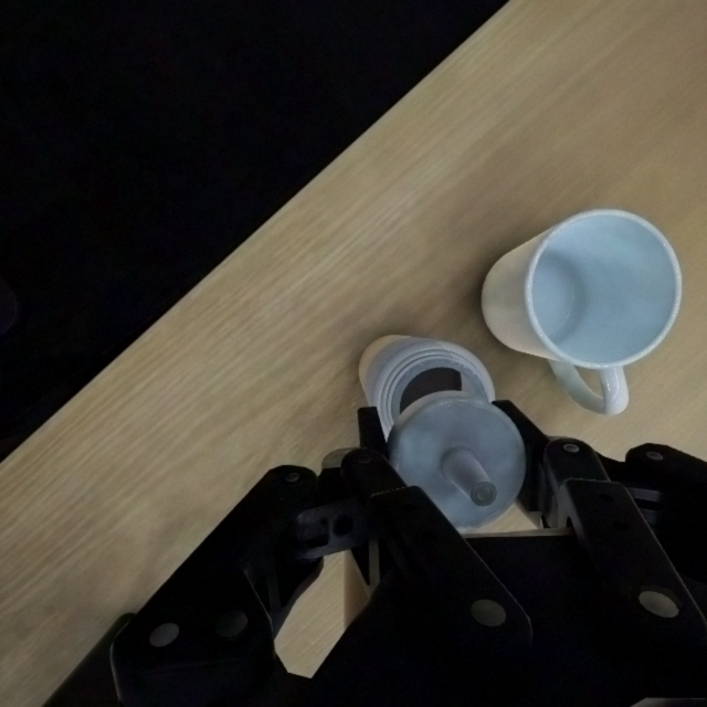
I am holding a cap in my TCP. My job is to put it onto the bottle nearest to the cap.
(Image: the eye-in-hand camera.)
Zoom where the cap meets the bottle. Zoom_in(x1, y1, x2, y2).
zoom_in(350, 320, 600, 570)
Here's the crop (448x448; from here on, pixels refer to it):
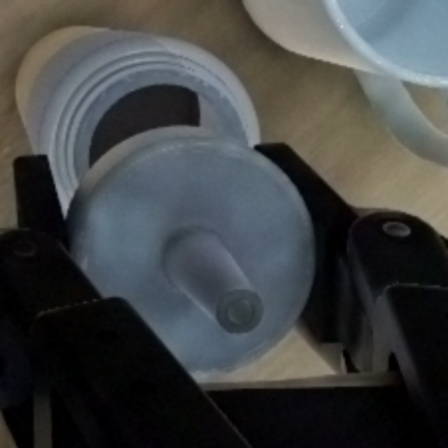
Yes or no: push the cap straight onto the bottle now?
No. Move the cap 2.6 mm to the right and 9.8 mm toward the top of the picture. Then slide it straight on.
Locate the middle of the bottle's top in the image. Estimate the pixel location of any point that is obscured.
x=163, y=158
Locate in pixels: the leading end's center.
x=179, y=241
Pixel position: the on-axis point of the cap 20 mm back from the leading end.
x=211, y=278
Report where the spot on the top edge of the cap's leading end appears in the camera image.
x=180, y=124
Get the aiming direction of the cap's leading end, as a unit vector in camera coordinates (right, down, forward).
[-0.03, -0.06, 1.00]
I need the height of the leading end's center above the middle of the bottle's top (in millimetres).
24.6
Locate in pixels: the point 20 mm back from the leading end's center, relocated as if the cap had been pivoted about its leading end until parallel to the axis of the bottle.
x=211, y=278
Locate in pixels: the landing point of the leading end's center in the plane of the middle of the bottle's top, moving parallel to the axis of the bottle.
x=150, y=207
